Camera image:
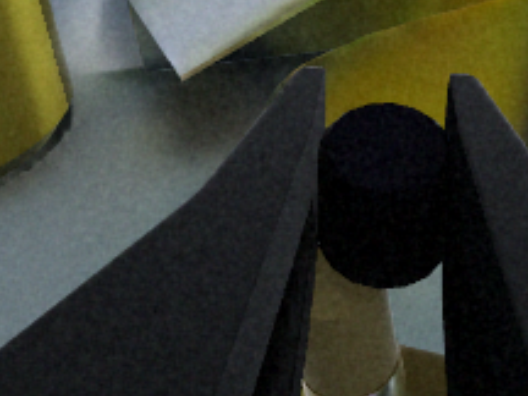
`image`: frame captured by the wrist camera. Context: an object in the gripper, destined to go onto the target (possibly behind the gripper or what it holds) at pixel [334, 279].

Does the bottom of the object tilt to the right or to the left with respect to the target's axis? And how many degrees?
Left, 8°
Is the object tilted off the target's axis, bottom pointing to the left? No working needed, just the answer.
Yes
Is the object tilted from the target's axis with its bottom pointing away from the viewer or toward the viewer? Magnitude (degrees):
Away, 9°
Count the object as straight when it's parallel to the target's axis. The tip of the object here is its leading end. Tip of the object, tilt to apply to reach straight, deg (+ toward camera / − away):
9°
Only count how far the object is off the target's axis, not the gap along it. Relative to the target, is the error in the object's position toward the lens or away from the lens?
Away from the lens
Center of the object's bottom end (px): x=382, y=235
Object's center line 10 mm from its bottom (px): x=386, y=171
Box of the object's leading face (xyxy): [317, 185, 449, 292]
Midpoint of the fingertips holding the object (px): x=385, y=110
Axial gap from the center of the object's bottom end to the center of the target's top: 2.6 mm
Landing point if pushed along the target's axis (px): x=385, y=253
